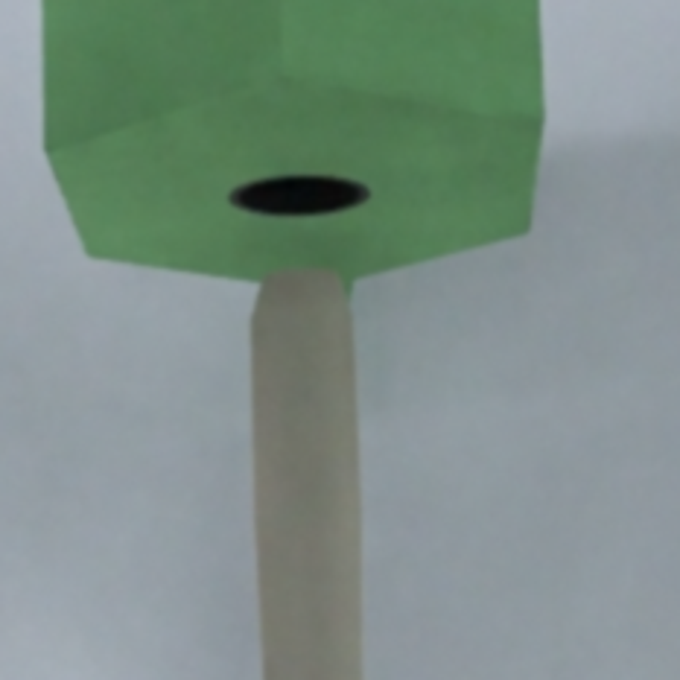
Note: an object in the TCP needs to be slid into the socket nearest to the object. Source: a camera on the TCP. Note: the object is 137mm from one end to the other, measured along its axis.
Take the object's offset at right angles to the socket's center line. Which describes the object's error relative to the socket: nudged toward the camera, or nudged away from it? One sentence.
It's nudged away from the camera.
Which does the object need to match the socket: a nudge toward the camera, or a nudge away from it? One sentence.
It needs a nudge toward the camera.
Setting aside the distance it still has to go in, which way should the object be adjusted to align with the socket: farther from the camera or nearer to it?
Nearer
